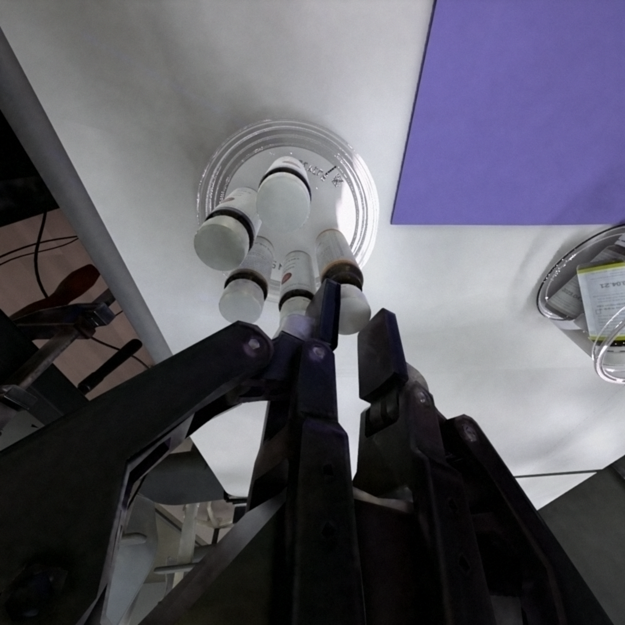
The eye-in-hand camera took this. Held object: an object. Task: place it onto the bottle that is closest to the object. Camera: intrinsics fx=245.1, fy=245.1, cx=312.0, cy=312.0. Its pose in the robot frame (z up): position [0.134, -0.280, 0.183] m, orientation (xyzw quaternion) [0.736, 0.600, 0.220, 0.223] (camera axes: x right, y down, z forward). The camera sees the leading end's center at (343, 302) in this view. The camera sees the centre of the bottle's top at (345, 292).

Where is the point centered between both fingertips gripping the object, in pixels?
(349, 308)
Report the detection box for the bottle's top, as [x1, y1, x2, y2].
[328, 276, 362, 306]
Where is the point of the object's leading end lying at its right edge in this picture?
(363, 296)
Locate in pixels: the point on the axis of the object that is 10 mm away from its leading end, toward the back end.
(347, 313)
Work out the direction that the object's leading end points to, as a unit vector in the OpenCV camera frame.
[-0.06, -0.53, 0.85]
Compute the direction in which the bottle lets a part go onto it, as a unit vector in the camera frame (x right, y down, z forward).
[-0.06, -0.59, 0.80]
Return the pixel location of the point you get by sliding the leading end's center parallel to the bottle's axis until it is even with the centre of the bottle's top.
(341, 293)
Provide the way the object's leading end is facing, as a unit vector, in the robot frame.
[0.07, -0.02, -1.00]
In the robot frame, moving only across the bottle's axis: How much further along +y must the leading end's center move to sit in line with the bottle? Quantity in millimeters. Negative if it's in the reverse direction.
2.3
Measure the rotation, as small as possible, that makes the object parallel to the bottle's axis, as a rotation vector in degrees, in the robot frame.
[1, 4, 0]
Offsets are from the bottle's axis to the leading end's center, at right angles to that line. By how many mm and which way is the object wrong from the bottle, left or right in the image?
2.3 mm left
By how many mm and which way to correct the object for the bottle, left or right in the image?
2.3 mm right
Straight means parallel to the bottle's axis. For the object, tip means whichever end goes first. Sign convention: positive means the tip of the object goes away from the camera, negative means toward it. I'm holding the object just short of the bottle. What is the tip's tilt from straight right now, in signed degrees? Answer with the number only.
4
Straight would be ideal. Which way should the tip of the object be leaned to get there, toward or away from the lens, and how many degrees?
Toward the lens, 4°
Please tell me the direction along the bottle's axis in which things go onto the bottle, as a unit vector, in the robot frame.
[0.00, 0.00, -1.00]
